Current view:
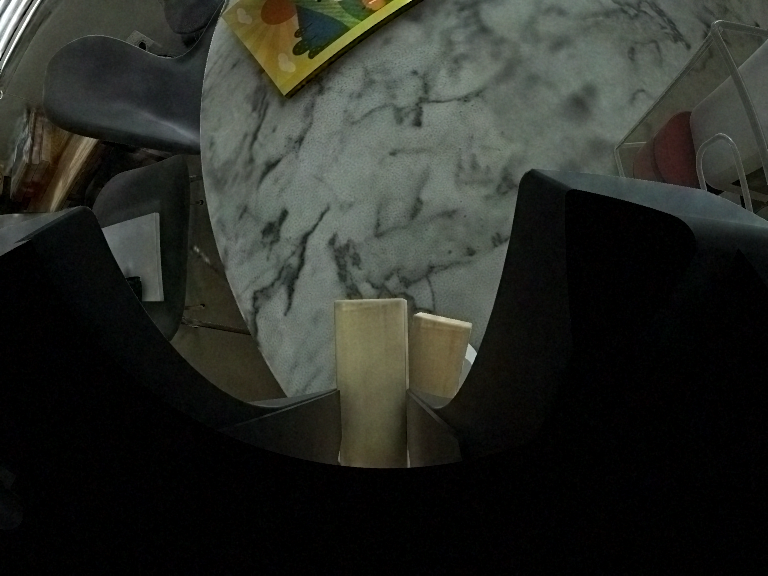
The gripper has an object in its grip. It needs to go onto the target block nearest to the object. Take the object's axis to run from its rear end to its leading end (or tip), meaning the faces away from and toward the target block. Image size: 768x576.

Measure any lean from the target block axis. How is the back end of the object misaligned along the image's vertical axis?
Tilted up

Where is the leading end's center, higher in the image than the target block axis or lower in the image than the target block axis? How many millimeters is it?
8.1 mm higher

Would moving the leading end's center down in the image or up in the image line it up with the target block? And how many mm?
8.1 mm down

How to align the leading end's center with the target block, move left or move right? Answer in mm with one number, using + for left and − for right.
-14.3

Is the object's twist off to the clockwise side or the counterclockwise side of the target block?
counterclockwise

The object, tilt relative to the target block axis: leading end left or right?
left

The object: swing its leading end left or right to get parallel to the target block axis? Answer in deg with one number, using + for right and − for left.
9

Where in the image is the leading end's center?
[377, 398]

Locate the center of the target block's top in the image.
[422, 406]

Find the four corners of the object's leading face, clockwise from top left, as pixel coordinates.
[343, 301], [407, 299], [410, 486], [350, 484]

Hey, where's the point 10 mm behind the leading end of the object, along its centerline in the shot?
[373, 405]

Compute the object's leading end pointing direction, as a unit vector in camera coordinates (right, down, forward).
[0.13, 0.07, 0.99]

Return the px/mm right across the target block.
2.3

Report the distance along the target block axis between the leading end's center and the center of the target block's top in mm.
18.5 mm

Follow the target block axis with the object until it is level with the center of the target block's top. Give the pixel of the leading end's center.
[390, 385]
